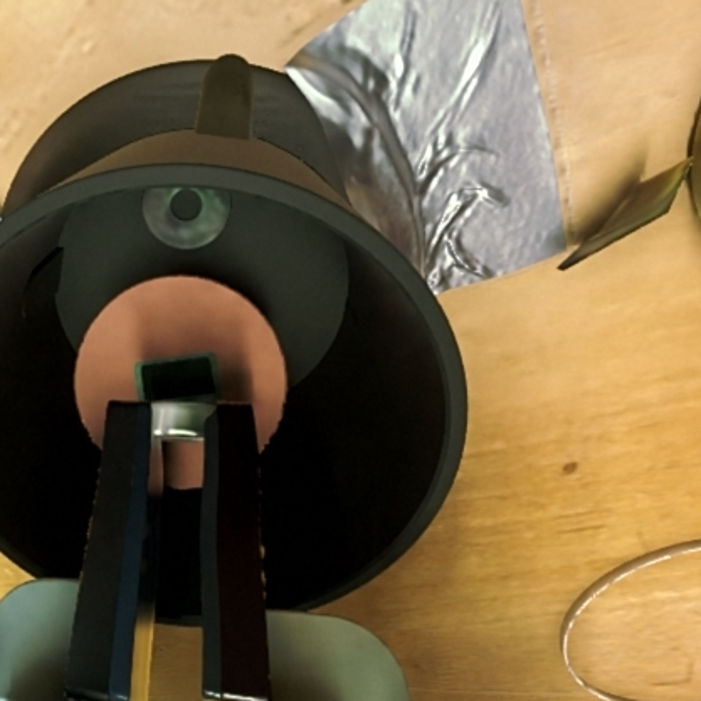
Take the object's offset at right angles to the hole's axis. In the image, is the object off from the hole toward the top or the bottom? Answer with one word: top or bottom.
bottom
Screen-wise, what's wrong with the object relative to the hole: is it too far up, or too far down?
It's too far down on the screen.
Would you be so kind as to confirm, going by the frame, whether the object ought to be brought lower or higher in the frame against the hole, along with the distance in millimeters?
Higher, 8.6 mm
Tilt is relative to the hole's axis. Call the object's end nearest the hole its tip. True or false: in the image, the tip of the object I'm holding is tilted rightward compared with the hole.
False
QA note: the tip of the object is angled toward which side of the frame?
Left
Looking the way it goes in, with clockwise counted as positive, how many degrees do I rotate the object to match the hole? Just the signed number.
-10
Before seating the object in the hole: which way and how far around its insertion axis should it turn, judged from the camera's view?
counterclockwise 10°
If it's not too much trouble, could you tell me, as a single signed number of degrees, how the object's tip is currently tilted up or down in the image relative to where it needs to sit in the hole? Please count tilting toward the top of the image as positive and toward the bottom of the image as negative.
-11°
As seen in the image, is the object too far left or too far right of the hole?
Too far right
